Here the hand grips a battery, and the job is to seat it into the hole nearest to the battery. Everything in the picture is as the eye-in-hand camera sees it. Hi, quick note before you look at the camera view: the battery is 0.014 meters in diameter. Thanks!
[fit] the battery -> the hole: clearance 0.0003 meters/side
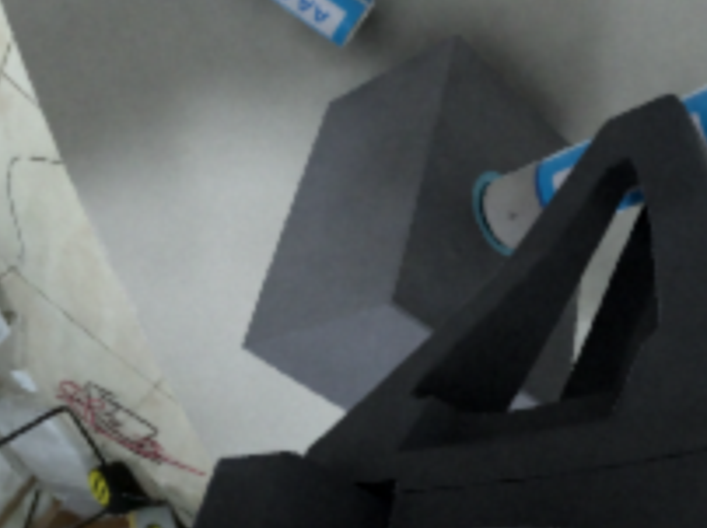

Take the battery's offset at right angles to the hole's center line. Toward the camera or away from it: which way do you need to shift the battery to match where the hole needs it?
Away
